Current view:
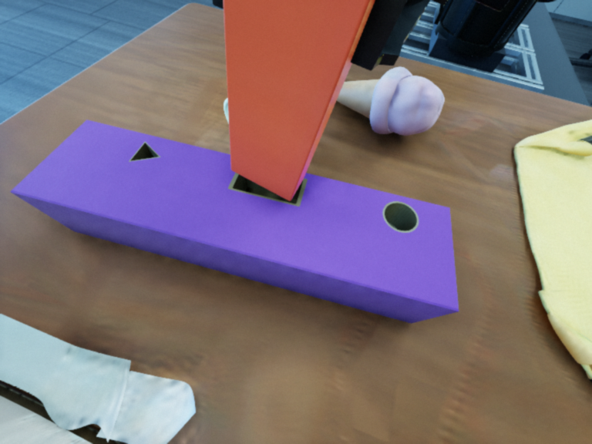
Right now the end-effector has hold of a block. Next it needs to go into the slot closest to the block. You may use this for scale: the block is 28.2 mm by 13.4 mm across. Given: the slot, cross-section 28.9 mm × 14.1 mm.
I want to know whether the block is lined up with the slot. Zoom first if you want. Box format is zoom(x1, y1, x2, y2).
zoom(110, 0, 400, 290)
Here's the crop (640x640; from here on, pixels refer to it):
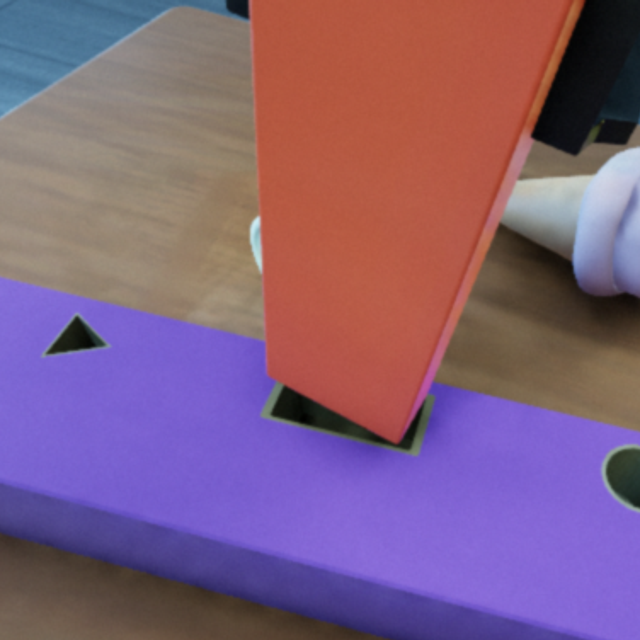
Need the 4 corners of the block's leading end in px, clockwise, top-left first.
[302, 330], [426, 396], [397, 446], [265, 376]
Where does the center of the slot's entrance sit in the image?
[349, 405]
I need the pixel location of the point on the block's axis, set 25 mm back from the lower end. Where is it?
[366, 291]
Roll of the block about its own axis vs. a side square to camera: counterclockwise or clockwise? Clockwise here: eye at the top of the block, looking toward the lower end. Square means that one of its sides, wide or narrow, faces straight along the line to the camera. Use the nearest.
clockwise
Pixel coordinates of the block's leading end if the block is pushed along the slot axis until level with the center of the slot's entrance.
[349, 404]
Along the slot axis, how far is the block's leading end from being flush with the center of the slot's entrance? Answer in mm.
5 mm
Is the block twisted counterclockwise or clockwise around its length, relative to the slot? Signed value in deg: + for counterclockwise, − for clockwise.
-10.7
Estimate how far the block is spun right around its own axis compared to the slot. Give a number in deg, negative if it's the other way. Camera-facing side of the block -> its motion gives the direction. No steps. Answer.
-10.7
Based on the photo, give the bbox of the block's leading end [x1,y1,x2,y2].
[265, 330, 426, 446]
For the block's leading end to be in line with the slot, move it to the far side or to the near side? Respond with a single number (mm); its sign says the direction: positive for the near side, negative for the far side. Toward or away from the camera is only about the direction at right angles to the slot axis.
0
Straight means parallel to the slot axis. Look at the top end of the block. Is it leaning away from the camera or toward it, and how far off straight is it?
Toward the camera, 5.2 degrees
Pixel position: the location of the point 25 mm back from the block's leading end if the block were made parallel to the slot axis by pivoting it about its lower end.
[343, 279]
